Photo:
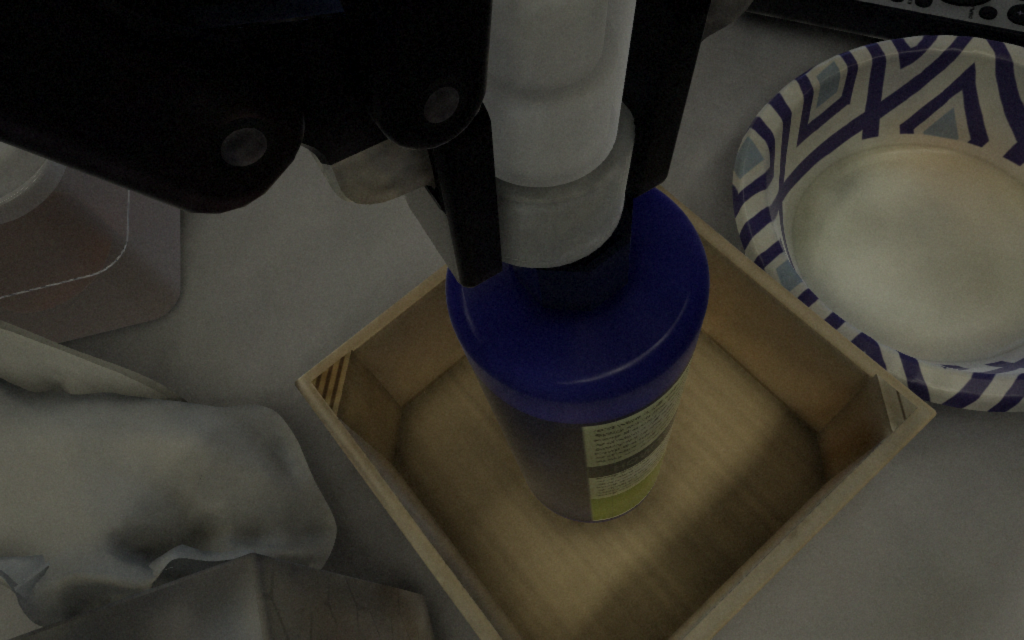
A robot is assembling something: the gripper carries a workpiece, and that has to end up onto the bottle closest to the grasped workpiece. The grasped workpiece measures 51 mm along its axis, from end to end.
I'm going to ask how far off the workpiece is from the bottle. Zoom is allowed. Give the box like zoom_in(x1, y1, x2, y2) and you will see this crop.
zoom_in(420, 0, 830, 410)
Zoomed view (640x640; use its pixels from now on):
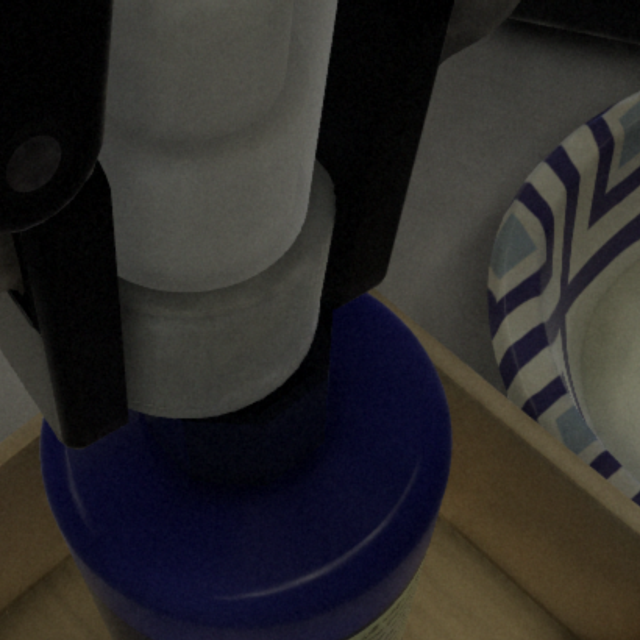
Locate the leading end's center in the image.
(185, 305)
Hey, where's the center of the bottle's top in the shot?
(232, 338)
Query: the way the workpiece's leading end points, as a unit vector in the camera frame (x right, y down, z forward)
[0.03, 0.44, 0.90]
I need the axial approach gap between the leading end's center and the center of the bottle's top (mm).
3 mm
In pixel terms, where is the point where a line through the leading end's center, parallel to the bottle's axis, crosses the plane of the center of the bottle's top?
(188, 323)
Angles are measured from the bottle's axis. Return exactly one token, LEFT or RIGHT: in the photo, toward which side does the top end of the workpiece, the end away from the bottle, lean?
RIGHT
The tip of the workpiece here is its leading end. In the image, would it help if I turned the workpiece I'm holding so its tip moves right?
Yes
